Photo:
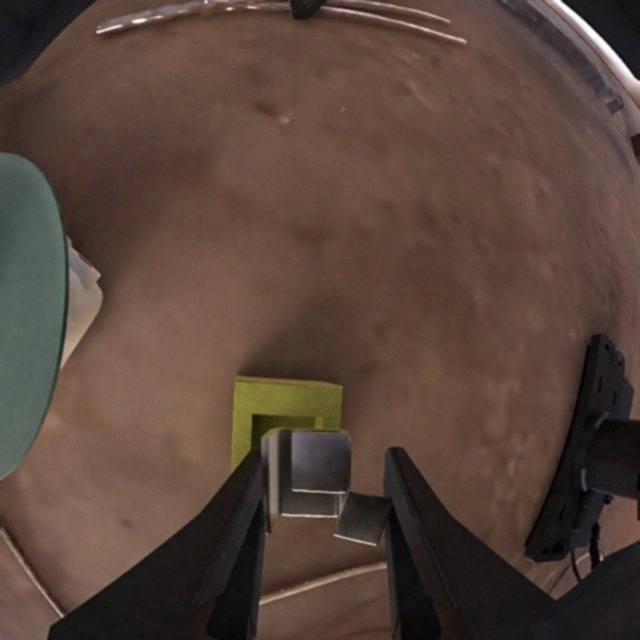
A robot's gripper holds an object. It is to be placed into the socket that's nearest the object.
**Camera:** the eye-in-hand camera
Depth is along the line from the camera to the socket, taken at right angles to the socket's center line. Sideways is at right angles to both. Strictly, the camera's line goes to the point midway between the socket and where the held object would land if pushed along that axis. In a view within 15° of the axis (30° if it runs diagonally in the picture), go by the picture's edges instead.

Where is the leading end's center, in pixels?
(309, 473)
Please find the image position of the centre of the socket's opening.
(286, 457)
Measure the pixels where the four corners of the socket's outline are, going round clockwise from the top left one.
(252, 413), (323, 416), (317, 495), (249, 495)
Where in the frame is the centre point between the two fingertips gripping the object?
(326, 460)
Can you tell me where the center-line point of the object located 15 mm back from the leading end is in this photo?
(306, 487)
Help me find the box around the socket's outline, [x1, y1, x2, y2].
[249, 413, 323, 495]
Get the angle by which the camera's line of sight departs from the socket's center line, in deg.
19 degrees
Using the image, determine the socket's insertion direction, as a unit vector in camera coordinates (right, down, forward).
[-0.25, 0.12, 0.96]
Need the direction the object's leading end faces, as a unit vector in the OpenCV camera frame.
[0.02, 0.17, 0.98]
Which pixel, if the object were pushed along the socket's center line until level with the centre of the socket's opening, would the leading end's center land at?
(301, 461)
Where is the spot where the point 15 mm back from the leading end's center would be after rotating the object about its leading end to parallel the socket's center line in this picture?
(320, 489)
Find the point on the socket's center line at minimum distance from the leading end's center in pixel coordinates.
(292, 468)
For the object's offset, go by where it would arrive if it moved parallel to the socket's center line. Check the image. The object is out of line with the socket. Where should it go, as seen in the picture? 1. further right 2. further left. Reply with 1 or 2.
2
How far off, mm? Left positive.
-4.2 mm
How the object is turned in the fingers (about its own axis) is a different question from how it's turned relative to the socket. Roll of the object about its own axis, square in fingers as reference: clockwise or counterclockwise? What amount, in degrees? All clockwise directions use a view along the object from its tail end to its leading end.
0 degrees
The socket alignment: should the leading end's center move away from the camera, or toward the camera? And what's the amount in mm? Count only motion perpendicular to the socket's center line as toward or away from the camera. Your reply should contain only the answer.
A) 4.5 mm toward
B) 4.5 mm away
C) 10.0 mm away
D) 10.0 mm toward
A
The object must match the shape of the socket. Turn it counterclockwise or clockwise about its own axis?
Clockwise
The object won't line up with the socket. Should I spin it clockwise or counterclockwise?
Spin it 3° clockwise.
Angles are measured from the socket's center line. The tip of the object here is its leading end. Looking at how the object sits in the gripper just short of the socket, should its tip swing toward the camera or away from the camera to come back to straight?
Its tip should swing 10° toward the camera.
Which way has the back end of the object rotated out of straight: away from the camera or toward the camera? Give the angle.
Toward the camera, 10°
